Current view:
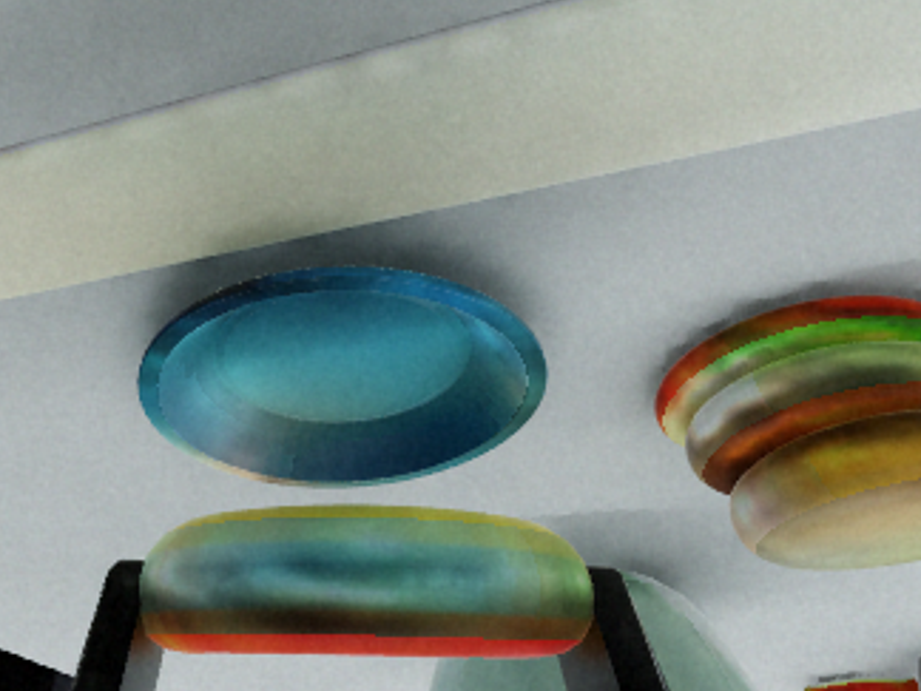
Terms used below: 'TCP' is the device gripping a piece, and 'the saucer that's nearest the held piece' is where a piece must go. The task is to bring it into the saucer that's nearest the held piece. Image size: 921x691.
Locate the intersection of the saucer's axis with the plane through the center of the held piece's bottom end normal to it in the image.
x=340, y=571
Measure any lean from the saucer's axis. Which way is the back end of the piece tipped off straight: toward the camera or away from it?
The back end is tipped away from the camera.
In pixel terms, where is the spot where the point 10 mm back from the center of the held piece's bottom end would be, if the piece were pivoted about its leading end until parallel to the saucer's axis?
x=364, y=588
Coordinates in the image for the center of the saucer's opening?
x=340, y=402
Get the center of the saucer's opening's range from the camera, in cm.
16.4 cm
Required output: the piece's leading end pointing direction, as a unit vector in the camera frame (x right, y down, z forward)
[0.02, -0.87, 0.48]
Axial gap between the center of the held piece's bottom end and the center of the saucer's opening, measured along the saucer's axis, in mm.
40.0 mm
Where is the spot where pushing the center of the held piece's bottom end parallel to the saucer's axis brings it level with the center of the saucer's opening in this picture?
x=358, y=349
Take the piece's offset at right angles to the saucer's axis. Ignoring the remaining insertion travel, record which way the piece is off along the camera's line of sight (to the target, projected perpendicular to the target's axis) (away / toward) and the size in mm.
Toward, 22.4 mm
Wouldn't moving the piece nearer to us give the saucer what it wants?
No
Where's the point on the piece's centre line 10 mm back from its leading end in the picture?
x=363, y=590
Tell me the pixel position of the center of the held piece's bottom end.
x=362, y=529
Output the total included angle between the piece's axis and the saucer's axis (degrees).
14
